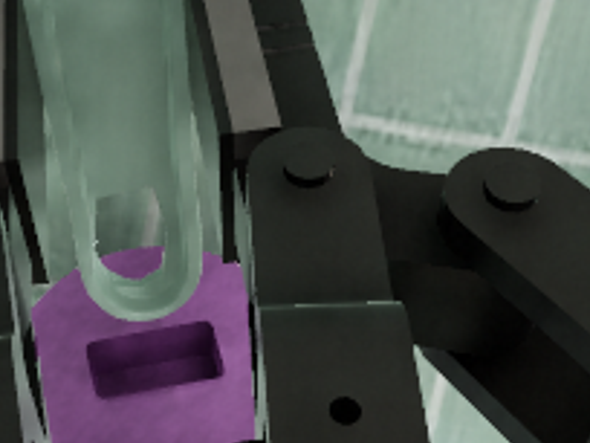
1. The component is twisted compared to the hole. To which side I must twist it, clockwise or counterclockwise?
Counterclockwise
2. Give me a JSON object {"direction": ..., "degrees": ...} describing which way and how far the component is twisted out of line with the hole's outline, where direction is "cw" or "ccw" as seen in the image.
{"direction": "cw", "degrees": 4.7}
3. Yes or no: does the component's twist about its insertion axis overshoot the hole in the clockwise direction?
Yes
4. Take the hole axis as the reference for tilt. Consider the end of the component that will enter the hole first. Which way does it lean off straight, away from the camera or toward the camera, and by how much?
Toward the camera, 4.2°
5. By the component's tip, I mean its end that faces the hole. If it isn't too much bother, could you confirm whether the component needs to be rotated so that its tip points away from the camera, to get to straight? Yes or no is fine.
Yes
